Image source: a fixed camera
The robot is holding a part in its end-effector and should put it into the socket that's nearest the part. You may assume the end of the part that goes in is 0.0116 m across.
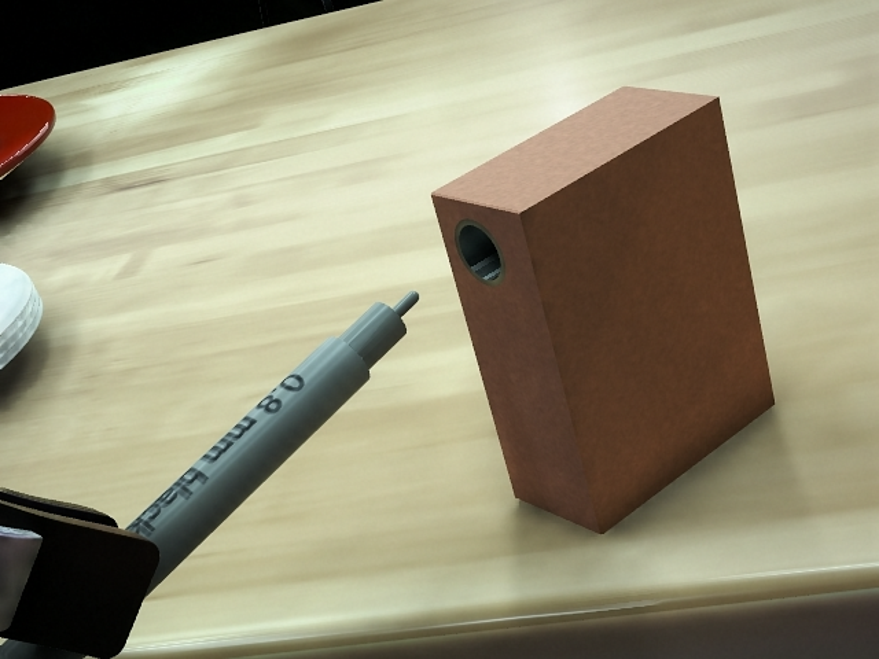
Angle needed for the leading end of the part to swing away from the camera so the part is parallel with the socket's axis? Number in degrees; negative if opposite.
+3.8
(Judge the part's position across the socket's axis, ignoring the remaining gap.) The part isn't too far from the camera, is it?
Yes, it is.
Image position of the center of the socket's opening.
x=479, y=252
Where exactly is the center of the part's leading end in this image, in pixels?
x=417, y=293
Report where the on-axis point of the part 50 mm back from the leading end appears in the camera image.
x=243, y=459
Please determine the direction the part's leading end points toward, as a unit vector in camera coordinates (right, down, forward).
[0.65, -0.64, 0.41]
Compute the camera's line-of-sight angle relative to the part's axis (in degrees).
65.2°
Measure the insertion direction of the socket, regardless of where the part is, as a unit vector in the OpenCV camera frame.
[0.74, -0.46, 0.49]
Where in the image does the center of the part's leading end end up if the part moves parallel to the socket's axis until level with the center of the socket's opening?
x=476, y=258
